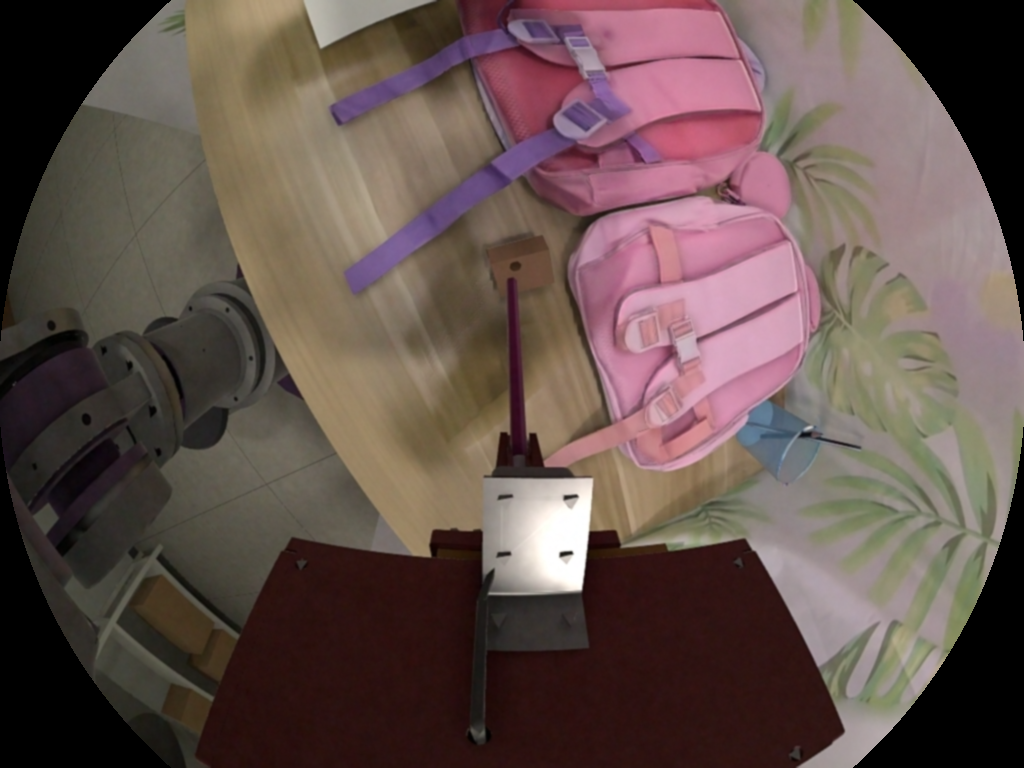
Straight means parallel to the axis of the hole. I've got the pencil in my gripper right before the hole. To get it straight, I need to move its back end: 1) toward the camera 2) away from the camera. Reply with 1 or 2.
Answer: 2
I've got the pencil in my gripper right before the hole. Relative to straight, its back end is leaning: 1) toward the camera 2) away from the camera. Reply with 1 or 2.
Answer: 1
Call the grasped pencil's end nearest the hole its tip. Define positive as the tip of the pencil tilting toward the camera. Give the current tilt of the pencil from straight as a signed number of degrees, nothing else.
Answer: -6
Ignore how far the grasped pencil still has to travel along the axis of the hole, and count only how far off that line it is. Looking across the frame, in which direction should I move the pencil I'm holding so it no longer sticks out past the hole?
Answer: To the right.
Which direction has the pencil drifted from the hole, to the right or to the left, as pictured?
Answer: It has drifted to the left.
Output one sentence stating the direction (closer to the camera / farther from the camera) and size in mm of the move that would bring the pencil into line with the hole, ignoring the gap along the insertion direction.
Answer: Move it 6.2 mm farther from the camera.
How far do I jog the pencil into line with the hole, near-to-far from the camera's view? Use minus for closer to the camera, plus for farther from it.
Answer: +6.2 mm
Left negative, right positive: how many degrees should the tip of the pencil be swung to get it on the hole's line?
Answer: -7°
